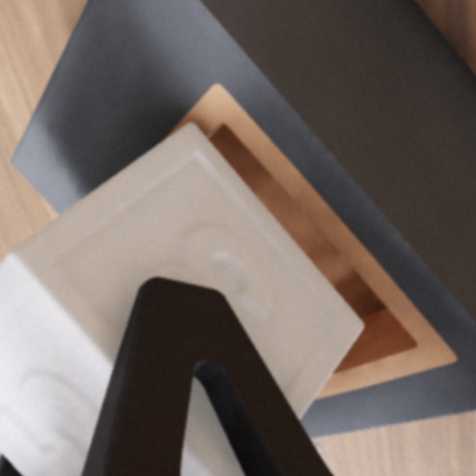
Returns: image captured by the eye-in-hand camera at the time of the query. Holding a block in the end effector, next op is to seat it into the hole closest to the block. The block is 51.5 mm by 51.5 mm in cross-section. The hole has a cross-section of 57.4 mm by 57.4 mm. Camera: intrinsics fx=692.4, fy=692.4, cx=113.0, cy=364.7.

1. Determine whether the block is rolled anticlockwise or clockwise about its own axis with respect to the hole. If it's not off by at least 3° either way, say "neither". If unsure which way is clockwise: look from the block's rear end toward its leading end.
neither
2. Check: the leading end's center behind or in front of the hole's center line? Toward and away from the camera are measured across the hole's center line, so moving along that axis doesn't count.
in front
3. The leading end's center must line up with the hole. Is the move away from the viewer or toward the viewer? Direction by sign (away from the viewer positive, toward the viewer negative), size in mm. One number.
1.6
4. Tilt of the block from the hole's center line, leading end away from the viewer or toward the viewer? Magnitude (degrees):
away, 11°
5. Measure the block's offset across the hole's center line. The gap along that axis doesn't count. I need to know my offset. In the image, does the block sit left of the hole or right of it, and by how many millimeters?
Left of it, 6.4 mm
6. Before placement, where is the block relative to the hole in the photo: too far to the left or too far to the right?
It's too far to the left.
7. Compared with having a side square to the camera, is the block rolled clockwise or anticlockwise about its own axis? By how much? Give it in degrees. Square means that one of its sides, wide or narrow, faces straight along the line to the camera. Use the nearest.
clockwise, 5°
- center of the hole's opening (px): [242, 283]
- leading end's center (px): [205, 280]
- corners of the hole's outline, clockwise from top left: [222, 117], [422, 347], [256, 396], [108, 236]
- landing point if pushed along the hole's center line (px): [224, 260]
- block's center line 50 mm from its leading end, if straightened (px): [51, 443]
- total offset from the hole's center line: 6.6 mm
